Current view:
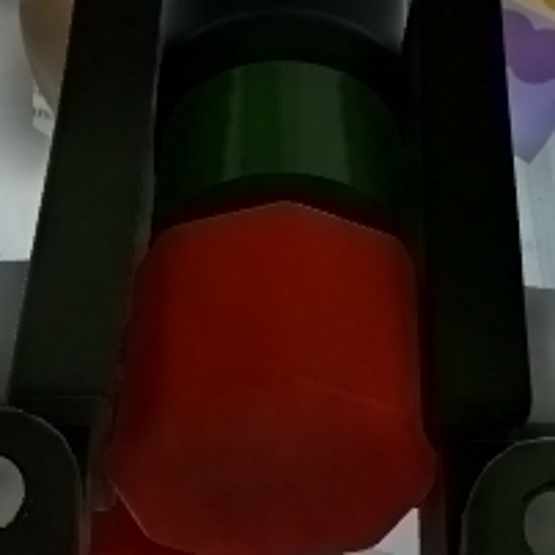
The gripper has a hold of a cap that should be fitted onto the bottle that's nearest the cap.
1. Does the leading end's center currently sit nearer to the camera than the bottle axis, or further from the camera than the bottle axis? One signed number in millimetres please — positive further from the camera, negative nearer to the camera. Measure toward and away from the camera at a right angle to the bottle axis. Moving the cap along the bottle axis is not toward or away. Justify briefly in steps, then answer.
Leading end at [274, 305], bottle at [280, 261]
Gap along the axis ≈ 2.9 mm
Pushed straight on, it lands at [275, 275]
Its miss has a component of 14.0 px further from the camera
Scale that way ≈ 8.47 px/mm
Offset = 14.0 / 8.47 = 1.7 mm
Answer: 1.7
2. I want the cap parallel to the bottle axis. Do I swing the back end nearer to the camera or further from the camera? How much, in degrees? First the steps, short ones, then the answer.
If it were straight, the cap would be seen about 52° from end-on
It's seen about 53° from end-on
Its back end leans 53 - 52 = 1° further from the camera, so its leading end points nearer to the camera
Answer: nearer, 1 degree
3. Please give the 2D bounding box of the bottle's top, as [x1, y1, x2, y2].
[153, 171, 407, 342]
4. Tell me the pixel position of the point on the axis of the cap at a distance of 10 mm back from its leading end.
[272, 423]
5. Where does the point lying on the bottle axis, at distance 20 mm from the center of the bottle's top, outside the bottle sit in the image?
[275, 500]
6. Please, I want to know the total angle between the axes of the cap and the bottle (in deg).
1 degree
